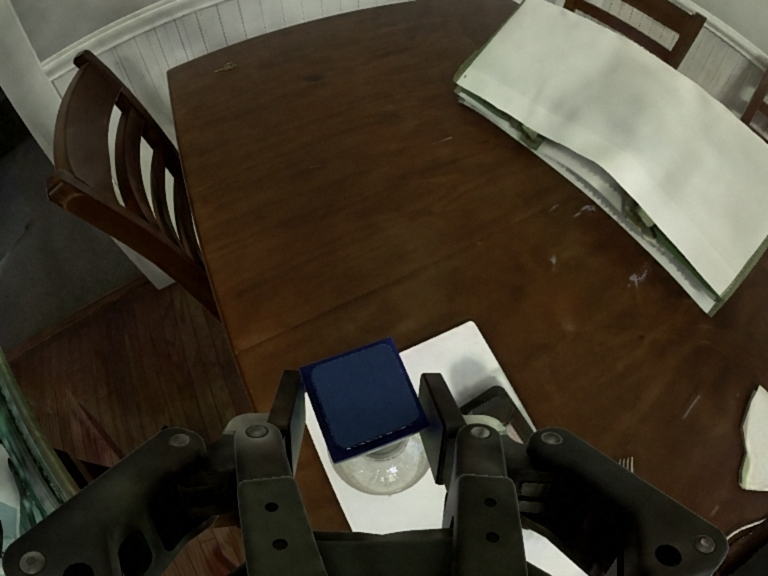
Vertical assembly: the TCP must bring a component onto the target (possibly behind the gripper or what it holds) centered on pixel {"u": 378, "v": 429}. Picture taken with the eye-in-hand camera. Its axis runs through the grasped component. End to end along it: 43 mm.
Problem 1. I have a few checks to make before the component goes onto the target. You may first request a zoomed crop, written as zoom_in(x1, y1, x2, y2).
zoom_in(270, 330, 420, 480)
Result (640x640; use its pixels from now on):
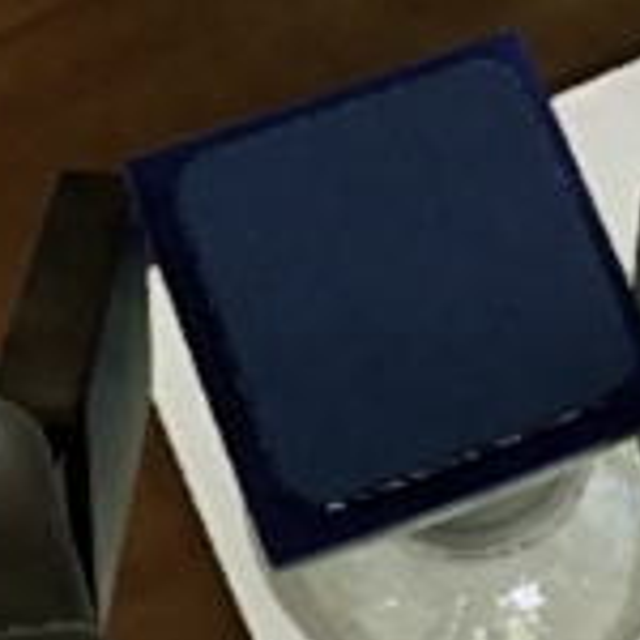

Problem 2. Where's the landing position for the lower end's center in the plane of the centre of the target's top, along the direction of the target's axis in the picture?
(394, 404)

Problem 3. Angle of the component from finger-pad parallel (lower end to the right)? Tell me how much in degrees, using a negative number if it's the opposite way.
0

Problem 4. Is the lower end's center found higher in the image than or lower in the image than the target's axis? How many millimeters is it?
2 mm higher

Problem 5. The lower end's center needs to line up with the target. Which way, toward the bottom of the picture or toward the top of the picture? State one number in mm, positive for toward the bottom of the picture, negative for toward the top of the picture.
2

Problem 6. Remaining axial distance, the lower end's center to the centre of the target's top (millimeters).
Can't tell exactly from nearly end-on: roughly 8 to 27 mm. A look from the side would settle it.

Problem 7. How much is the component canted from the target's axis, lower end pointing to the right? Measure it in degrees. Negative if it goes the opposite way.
-7

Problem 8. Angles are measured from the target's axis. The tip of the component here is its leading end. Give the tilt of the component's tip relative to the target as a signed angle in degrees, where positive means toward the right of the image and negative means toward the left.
-7°

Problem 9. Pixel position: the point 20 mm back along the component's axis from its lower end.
(387, 330)

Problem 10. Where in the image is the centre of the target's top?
(464, 422)

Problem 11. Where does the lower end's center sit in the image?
(377, 365)

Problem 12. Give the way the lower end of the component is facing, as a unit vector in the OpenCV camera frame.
[-0.10, 0.45, 0.88]

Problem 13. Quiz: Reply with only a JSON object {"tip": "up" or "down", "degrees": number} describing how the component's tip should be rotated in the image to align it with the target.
{"tip": "down", "degrees": 2}

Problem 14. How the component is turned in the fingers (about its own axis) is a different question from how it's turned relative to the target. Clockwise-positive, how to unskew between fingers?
+21°

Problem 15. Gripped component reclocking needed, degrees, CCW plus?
-21°
